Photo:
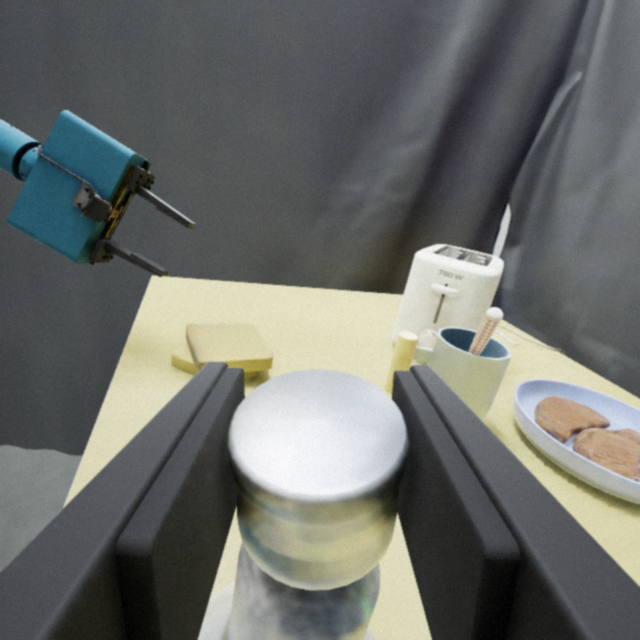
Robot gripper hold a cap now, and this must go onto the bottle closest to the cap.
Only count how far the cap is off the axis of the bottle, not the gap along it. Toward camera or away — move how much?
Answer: 3.0 mm toward the camera.

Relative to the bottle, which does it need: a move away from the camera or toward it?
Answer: toward

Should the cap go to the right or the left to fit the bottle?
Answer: It should go to the right.

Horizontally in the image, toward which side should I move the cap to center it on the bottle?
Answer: The right.

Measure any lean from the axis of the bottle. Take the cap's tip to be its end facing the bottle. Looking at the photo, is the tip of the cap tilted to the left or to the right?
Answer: To the right.

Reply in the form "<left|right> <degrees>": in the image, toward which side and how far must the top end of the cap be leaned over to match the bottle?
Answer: right 7

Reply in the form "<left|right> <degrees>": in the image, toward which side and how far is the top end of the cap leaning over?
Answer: left 7

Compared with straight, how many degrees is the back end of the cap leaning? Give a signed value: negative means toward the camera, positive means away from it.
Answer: -8°

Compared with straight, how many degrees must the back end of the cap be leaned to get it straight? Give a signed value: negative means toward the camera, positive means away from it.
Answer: +8°

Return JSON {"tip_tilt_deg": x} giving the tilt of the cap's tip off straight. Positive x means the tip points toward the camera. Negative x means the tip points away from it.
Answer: {"tip_tilt_deg": -8}
